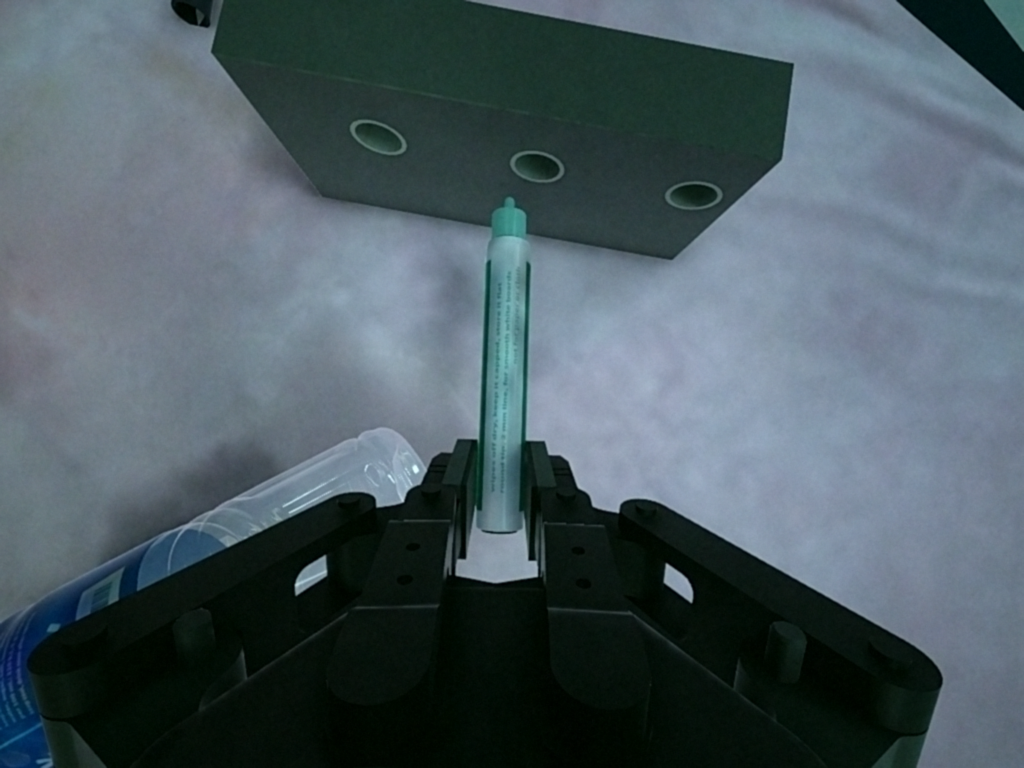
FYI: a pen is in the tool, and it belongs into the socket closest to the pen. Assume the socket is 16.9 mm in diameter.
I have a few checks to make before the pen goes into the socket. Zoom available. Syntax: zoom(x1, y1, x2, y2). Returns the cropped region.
zoom(390, 110, 590, 310)
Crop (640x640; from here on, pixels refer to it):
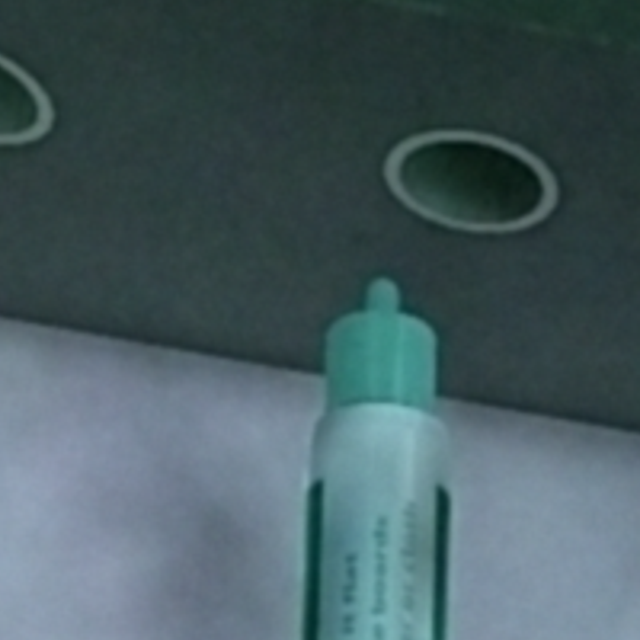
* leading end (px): [383, 280]
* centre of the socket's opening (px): [471, 184]
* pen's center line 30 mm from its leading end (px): [374, 528]
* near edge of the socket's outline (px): [480, 141]
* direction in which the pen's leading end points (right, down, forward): [0.03, -0.99, 0.16]
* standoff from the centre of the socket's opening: 13.3 mm
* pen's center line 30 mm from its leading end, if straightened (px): [338, 531]
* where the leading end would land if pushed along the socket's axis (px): [402, 172]
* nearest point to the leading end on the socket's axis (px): [452, 292]
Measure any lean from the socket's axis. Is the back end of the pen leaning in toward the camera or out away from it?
toward
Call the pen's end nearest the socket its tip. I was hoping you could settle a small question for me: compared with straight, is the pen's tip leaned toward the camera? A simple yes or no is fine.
No
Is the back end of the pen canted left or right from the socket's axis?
right
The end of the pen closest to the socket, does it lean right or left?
It leans left.
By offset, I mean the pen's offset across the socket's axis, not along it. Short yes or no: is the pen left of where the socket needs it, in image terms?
Yes
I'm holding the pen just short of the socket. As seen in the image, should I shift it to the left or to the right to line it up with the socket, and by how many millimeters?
To the right, 8.0 mm
